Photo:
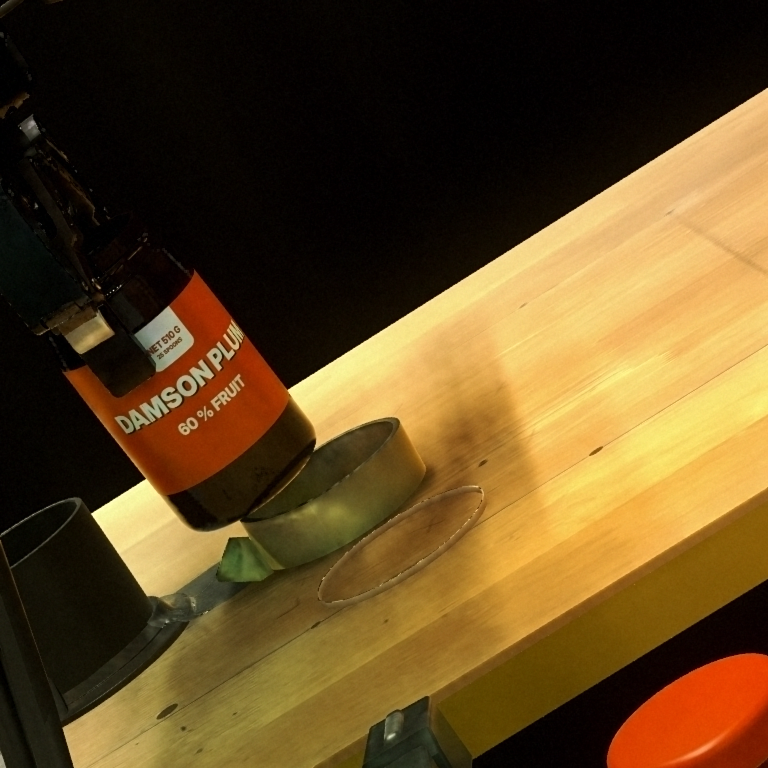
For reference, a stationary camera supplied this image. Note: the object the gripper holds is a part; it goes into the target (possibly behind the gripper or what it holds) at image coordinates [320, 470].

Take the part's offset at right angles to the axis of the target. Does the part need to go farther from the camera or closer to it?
Closer to the camera, by 17 mm.
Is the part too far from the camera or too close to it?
Too far from the camera, by 17 mm.
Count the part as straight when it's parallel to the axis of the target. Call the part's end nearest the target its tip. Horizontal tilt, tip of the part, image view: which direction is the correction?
Left
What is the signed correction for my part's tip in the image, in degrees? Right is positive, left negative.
-3.9°
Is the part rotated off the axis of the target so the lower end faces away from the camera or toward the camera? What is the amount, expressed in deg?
Away, 4.6°
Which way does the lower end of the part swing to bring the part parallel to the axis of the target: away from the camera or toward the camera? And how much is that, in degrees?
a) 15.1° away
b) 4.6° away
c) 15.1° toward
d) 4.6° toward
d
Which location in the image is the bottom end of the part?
(257, 485)
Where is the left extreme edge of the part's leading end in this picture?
(197, 530)
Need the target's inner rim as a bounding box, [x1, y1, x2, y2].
[248, 421, 393, 522]
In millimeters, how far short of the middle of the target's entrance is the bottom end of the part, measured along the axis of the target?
6 mm
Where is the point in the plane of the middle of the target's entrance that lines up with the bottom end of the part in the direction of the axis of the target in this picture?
(264, 497)
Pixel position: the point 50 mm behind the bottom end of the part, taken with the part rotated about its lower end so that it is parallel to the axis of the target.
(194, 392)
